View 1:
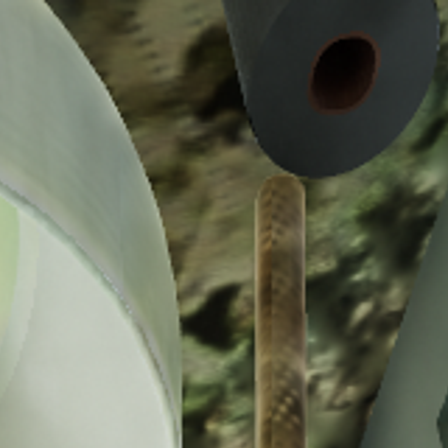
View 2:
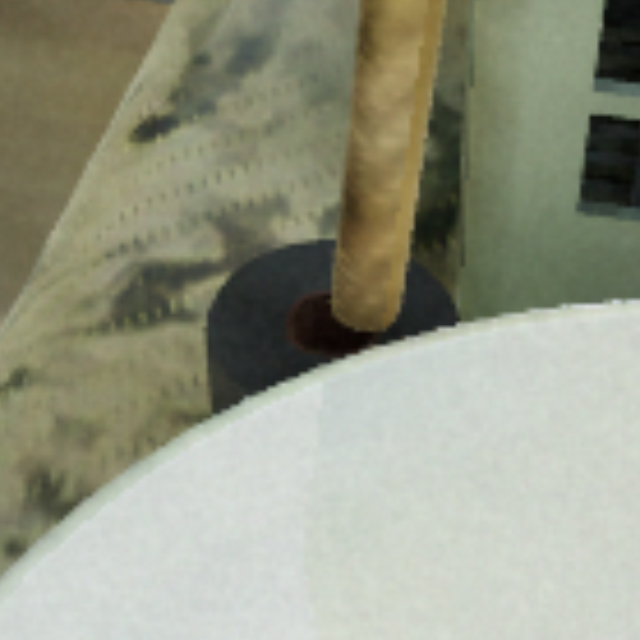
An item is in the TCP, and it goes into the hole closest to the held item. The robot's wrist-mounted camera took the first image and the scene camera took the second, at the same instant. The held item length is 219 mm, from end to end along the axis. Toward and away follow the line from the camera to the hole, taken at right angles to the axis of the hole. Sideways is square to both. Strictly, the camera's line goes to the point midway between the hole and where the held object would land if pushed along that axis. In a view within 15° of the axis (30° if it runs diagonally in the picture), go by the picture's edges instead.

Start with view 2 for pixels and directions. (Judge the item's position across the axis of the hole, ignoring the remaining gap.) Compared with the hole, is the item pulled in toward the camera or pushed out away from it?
Pulled in
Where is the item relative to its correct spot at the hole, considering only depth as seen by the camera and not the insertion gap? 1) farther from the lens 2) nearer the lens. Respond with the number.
2
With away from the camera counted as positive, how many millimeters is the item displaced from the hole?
-9 mm
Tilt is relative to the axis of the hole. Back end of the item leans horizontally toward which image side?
Right
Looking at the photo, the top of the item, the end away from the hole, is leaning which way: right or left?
right
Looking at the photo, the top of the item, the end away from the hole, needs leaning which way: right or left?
left
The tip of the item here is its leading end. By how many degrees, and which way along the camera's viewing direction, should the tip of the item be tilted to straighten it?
11° toward the camera
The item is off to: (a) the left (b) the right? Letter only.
b
